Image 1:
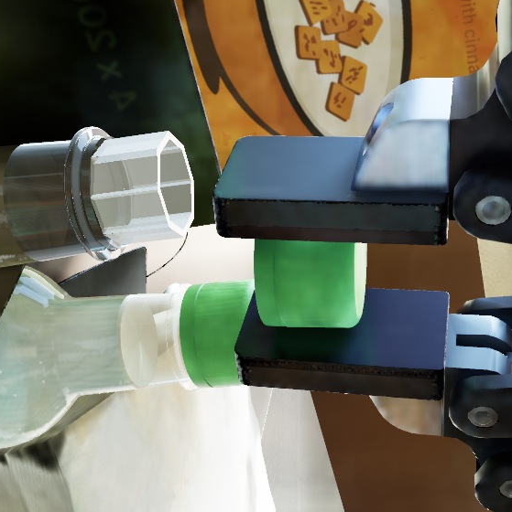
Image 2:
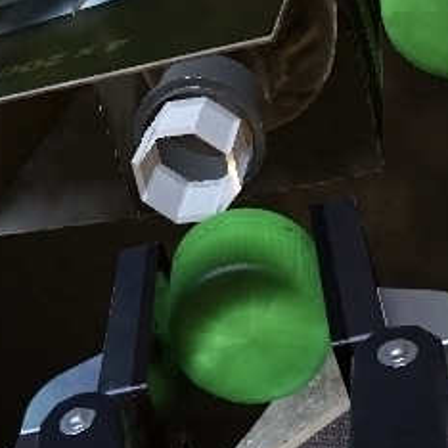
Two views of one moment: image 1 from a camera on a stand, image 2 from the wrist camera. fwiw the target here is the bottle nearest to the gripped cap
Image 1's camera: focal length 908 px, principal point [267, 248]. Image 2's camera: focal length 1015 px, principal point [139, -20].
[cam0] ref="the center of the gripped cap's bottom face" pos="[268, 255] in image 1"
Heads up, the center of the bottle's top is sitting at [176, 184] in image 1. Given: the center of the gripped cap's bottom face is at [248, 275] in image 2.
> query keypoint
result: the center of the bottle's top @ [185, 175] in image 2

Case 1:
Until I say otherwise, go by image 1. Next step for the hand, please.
Swing the gripped cap's tail end 7° up in the image and 3° toward the camera, pivoting on its leading end. Move the gripped cap 15.4 mm up in the image and 4.3 mm away from the camera. Then slide it straight on.
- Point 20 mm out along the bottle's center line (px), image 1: [276, 170]
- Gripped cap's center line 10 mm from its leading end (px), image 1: [322, 256]
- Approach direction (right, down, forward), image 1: [-0.96, 0.11, 0.26]
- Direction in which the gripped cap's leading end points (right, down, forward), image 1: [-0.98, -0.02, 0.20]
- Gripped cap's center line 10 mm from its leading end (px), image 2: [249, 311]
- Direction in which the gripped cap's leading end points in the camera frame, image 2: [0.08, -0.29, 0.95]
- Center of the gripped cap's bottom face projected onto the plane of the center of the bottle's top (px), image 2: [259, 221]
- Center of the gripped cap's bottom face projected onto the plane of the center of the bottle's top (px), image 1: [179, 265]
